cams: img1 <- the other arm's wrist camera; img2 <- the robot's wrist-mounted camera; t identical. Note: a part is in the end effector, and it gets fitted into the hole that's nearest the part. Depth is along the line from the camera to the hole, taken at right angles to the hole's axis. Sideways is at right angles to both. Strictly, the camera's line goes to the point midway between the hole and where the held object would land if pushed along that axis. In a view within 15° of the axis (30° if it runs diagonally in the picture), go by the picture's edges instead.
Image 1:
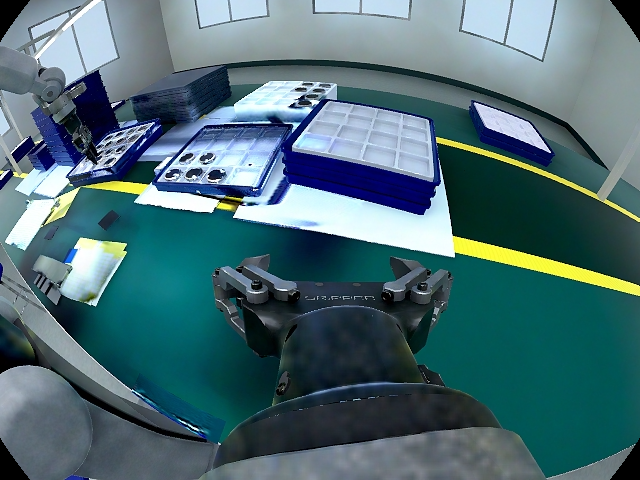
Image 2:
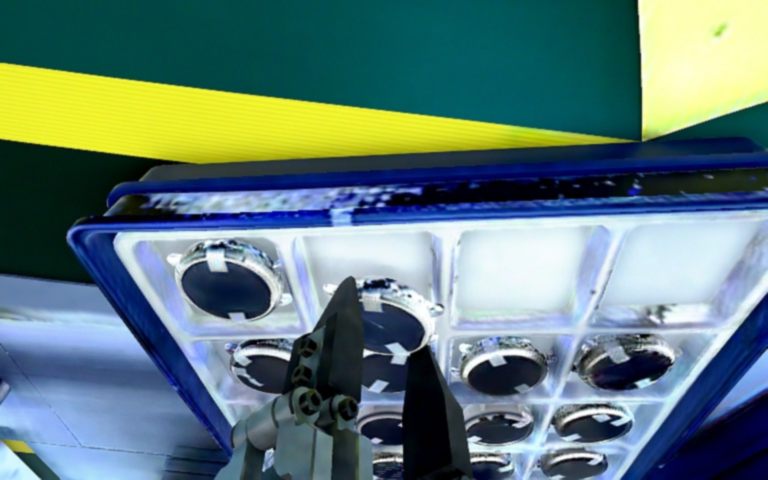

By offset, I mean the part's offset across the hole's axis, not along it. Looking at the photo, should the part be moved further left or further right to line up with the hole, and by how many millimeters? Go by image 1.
Further left, 4.1 mm
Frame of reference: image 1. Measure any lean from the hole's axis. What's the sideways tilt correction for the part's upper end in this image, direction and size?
Left, 8°
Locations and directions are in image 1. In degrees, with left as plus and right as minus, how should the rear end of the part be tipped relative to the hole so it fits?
+8°
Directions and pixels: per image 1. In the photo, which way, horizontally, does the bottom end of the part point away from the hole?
Left
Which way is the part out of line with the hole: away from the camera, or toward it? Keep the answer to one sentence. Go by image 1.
It is out of line away from the camera.
